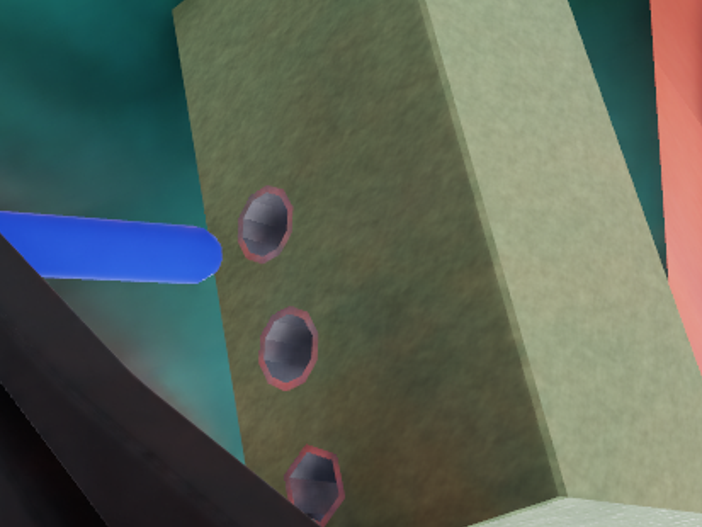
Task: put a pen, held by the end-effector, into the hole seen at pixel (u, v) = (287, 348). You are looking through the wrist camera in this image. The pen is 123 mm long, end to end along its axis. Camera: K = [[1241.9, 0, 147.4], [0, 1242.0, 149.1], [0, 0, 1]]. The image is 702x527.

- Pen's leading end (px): (209, 255)
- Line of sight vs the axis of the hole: 44.8°
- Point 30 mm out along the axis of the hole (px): (118, 314)
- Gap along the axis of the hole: 12.5 mm
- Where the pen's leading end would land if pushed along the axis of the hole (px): (274, 272)

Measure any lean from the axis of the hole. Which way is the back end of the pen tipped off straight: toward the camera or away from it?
The back end is tipped away from the camera.

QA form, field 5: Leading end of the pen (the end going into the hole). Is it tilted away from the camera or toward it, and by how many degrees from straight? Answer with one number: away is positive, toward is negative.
-3.4°

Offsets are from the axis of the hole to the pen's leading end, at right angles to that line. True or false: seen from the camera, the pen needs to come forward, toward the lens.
True

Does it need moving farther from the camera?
No.

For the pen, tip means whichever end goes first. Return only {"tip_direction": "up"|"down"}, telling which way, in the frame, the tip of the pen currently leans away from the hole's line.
{"tip_direction": "up"}

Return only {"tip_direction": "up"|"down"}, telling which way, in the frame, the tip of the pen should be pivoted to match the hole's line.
{"tip_direction": "down"}
